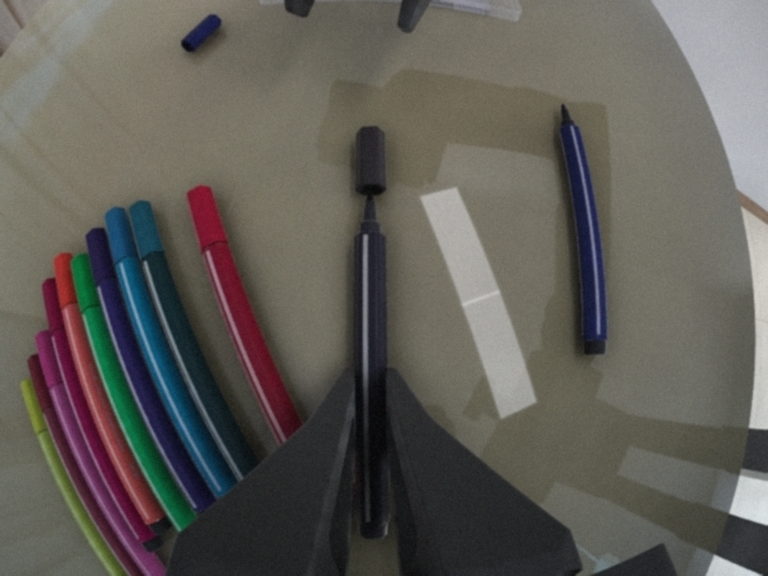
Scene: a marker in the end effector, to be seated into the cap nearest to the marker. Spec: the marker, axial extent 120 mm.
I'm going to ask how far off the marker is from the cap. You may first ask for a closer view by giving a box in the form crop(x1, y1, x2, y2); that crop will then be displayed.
crop(320, 160, 440, 280)
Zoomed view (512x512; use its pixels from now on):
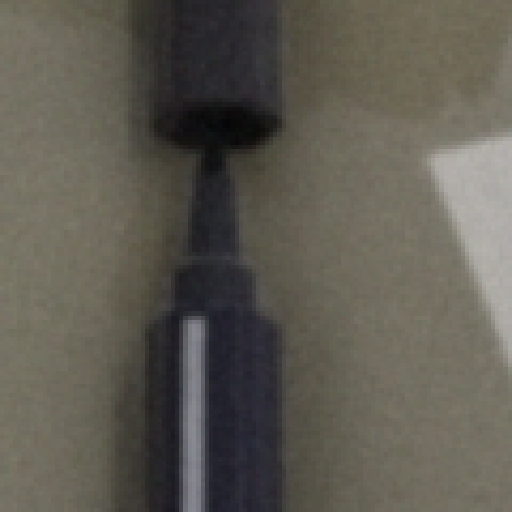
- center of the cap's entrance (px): (217, 128)
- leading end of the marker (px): (213, 133)
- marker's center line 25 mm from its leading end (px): (213, 413)
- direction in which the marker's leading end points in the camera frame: [-0.01, -0.97, 0.22]
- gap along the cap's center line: 0.9 mm
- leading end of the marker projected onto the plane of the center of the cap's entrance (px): (213, 123)

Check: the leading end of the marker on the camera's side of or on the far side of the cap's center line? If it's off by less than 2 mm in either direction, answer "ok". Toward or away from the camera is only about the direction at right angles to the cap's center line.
ok

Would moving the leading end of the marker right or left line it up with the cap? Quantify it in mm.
right, 0.3 mm
